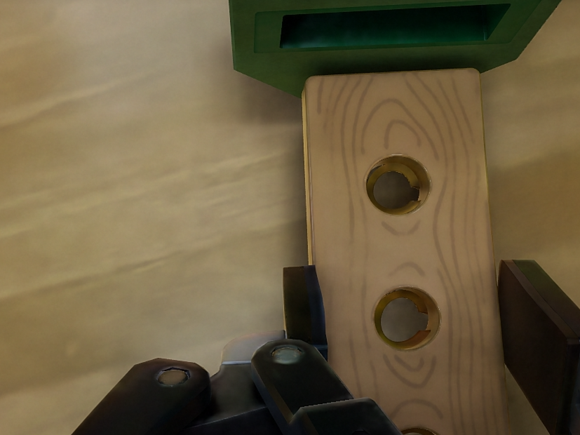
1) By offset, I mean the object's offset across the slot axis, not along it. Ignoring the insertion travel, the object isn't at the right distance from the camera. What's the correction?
Bring it closer to the camera.
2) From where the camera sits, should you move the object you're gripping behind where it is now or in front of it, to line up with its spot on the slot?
In front
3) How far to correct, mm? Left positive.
-1 mm
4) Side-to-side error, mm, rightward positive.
-1 mm
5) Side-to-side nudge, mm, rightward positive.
1 mm
